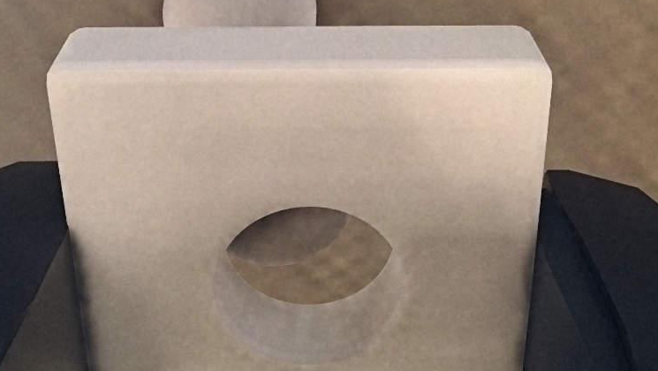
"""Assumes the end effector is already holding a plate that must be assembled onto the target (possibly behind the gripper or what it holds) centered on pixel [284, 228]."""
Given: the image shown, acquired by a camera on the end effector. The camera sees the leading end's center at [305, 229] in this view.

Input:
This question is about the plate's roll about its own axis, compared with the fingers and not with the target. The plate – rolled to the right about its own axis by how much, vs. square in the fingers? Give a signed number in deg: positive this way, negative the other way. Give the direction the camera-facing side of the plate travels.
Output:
-0.7
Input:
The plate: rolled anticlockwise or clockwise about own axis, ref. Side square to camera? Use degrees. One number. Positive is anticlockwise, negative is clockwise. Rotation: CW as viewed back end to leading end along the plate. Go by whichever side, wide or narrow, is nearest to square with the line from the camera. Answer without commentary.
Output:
1.1
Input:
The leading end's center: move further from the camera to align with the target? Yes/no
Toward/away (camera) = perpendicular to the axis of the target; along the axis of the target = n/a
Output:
Yes
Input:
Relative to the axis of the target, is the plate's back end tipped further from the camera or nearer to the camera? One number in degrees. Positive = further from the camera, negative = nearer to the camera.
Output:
-3.8
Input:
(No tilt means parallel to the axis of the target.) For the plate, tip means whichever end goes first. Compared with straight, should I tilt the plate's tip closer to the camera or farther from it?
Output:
Closer to the camera.
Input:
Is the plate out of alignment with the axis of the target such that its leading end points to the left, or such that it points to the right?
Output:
Right
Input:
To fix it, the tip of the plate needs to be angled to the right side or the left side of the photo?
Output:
It needs to be angled to the left side.
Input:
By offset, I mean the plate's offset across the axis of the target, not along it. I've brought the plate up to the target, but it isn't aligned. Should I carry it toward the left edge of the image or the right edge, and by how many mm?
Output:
The left edge, 2 mm
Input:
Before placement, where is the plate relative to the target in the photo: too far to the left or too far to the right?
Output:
It's too far to the right.
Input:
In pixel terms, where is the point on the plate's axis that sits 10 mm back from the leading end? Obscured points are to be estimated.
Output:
[305, 287]
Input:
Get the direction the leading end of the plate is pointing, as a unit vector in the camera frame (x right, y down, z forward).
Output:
[-0.01, -0.44, 0.90]
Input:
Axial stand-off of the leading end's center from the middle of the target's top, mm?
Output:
6 mm
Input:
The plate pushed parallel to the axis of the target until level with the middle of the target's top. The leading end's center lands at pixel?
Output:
[298, 199]
